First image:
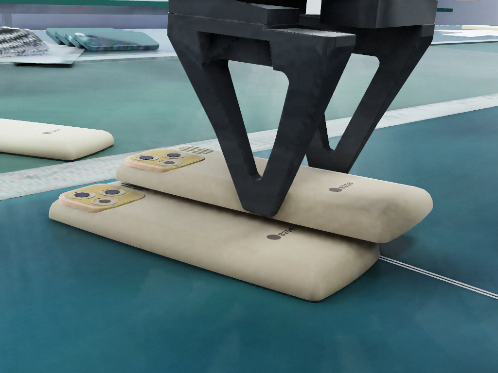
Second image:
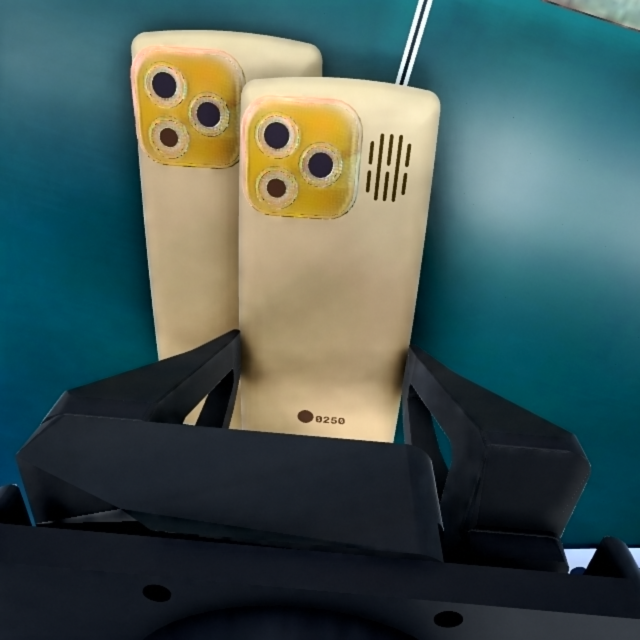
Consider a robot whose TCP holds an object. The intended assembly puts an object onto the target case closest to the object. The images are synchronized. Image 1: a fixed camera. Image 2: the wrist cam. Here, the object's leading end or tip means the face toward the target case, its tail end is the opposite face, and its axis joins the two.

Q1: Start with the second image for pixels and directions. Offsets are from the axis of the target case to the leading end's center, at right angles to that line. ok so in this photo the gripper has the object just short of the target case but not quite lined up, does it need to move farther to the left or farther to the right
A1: farther to the left
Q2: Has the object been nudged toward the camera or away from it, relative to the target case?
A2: Away from it
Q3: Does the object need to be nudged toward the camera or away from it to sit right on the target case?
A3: Toward it
